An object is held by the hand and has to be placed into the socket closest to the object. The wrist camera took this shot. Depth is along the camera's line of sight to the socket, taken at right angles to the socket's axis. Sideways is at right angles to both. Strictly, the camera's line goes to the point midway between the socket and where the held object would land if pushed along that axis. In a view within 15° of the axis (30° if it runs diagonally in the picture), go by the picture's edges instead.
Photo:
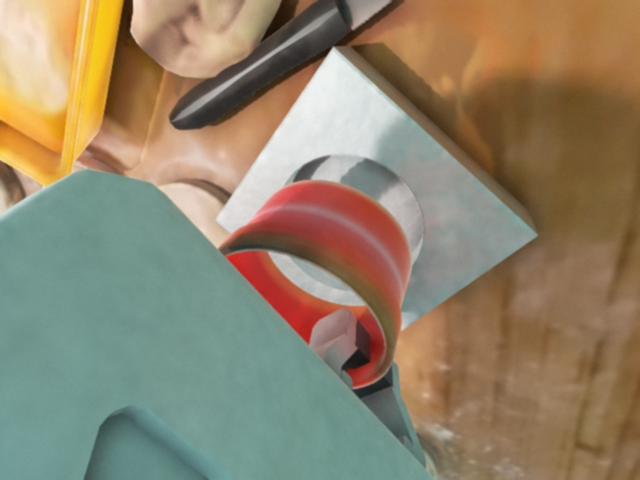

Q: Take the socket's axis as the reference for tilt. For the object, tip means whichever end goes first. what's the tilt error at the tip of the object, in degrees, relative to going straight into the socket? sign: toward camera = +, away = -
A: +12°
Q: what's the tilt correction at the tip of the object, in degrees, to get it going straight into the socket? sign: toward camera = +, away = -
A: -12°
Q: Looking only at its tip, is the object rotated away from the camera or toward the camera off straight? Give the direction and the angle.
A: Toward the camera, 12°
